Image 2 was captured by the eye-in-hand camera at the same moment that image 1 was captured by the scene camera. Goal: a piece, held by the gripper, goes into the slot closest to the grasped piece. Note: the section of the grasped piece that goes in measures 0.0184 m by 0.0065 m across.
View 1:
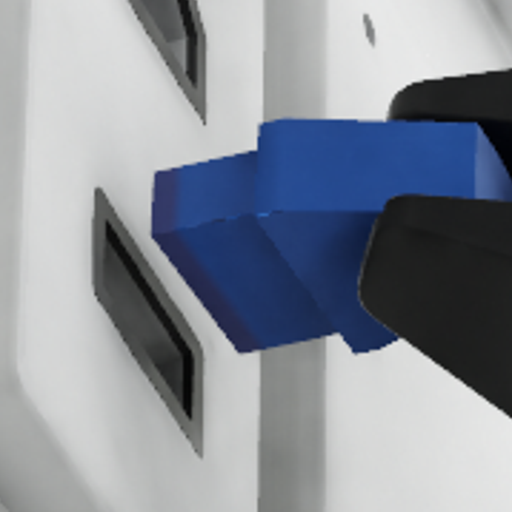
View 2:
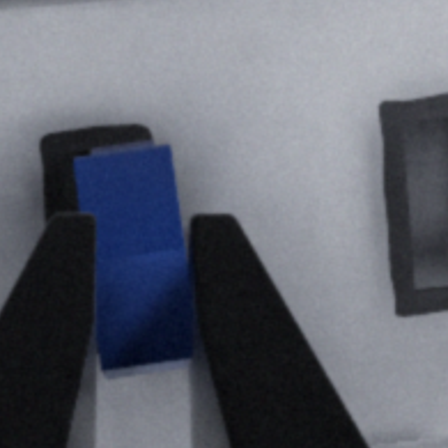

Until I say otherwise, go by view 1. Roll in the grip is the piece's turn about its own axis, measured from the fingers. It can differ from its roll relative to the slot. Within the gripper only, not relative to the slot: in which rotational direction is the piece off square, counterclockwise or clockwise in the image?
Counterclockwise

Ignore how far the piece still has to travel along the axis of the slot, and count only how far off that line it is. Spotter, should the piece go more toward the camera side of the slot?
Yes

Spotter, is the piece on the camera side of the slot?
No

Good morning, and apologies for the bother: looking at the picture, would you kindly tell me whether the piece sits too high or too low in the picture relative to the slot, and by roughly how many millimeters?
Too high, by 3.6 mm

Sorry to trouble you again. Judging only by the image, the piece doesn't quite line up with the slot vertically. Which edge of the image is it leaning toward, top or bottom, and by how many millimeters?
Top, 3.6 mm

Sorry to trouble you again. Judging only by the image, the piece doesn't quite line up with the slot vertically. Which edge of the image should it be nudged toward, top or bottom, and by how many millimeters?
Bottom, 3.6 mm

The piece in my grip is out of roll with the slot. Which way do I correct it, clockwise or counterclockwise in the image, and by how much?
Clockwise, by 4°.

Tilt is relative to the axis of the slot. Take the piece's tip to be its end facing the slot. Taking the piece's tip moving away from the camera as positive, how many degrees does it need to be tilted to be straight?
-3°

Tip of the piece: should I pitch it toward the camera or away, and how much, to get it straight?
Toward, 3°

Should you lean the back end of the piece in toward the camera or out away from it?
away
